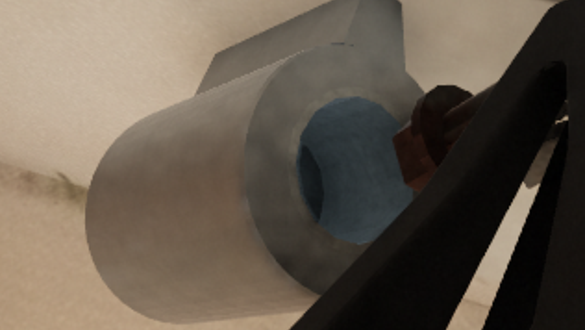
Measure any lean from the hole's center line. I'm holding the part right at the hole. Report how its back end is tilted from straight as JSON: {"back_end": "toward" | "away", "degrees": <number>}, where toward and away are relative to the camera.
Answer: {"back_end": "away", "degrees": 5.1}
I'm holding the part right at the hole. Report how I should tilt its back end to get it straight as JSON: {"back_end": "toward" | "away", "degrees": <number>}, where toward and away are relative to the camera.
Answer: {"back_end": "toward", "degrees": 5.1}
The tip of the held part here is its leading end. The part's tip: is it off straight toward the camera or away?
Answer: Toward, by 5.1°.
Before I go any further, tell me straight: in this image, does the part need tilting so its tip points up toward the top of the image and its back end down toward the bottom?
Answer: Yes
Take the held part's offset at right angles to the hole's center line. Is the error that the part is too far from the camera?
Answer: Yes
